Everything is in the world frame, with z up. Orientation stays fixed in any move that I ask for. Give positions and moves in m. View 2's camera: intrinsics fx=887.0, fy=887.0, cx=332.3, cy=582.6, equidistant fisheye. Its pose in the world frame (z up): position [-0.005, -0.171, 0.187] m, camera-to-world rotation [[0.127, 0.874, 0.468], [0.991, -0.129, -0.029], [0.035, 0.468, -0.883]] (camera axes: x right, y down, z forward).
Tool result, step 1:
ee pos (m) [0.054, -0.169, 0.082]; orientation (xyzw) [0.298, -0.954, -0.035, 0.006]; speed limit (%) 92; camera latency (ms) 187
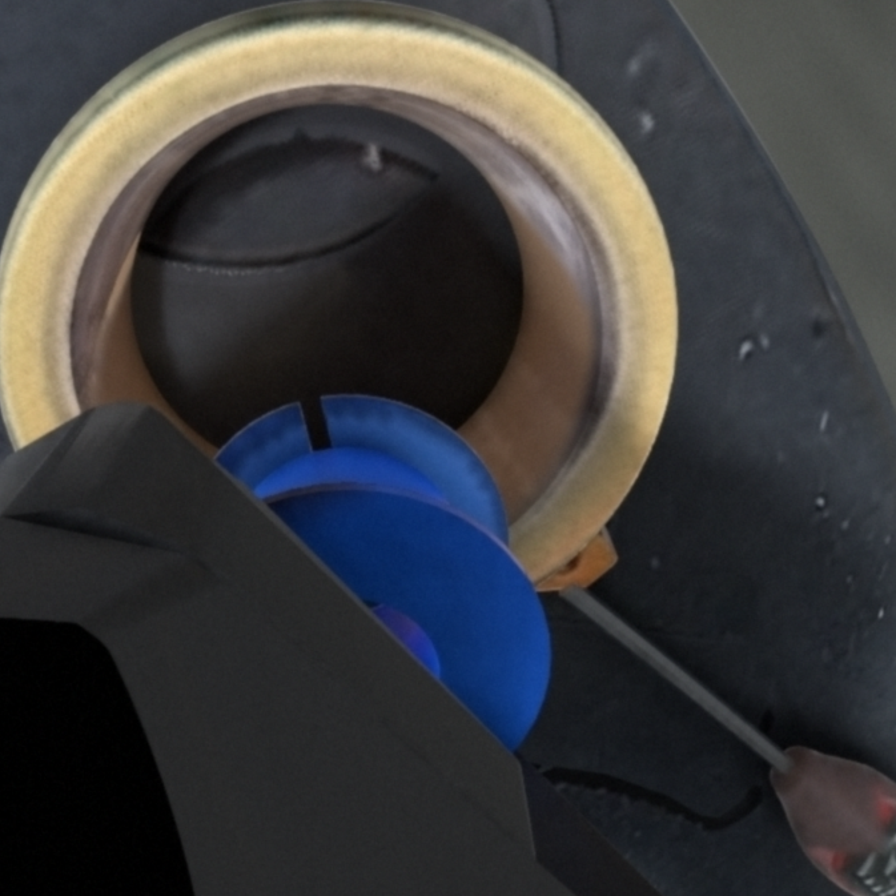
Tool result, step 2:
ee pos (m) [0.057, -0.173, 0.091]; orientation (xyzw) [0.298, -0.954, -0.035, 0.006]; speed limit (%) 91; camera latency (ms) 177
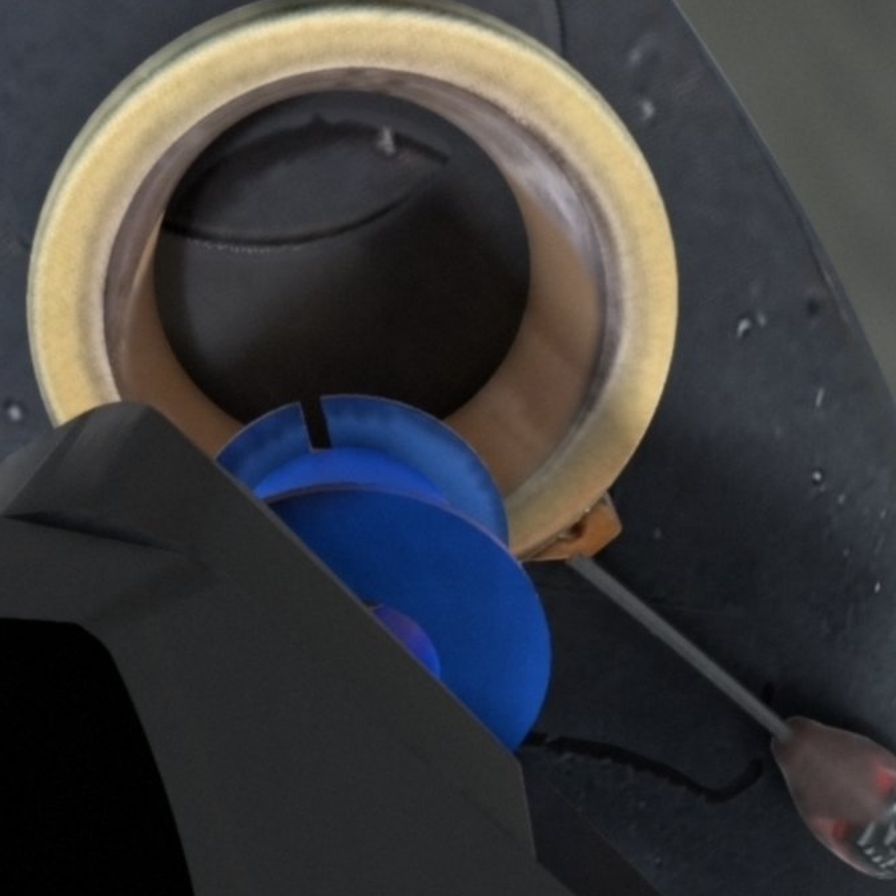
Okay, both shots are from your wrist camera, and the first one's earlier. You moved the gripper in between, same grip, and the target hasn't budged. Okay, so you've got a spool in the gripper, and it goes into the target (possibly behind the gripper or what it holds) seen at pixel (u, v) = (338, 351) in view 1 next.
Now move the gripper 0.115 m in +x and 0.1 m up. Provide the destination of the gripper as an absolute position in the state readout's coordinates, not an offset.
[0.172, -0.173, 0.191]
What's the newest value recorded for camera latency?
177 ms
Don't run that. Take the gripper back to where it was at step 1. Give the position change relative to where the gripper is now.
[-0.003, 0.004, -0.009]
